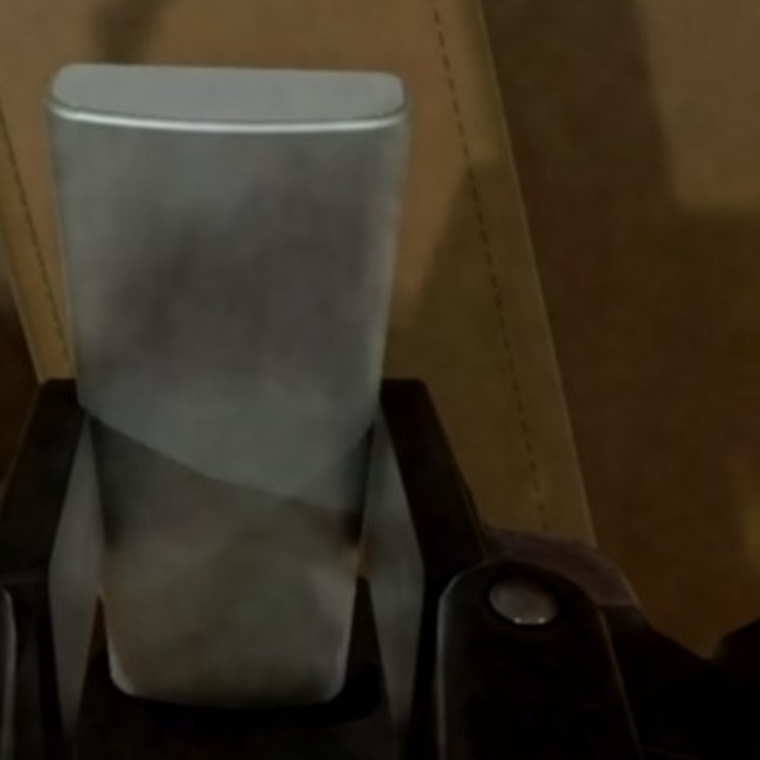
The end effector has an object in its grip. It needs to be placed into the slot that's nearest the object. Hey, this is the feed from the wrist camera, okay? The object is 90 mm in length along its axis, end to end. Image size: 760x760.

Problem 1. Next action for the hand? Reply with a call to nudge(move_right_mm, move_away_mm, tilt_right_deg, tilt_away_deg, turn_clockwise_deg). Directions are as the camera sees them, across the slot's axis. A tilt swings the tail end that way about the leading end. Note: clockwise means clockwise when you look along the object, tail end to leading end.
nudge(4.5, -0.9, -4, 9, 0)
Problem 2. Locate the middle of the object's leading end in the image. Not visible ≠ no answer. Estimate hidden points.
(227, 677)
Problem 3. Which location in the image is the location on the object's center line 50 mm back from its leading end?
(227, 423)
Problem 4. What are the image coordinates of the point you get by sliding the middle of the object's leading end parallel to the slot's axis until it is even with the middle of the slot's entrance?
(230, 695)
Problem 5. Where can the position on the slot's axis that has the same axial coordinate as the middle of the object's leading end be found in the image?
(260, 677)
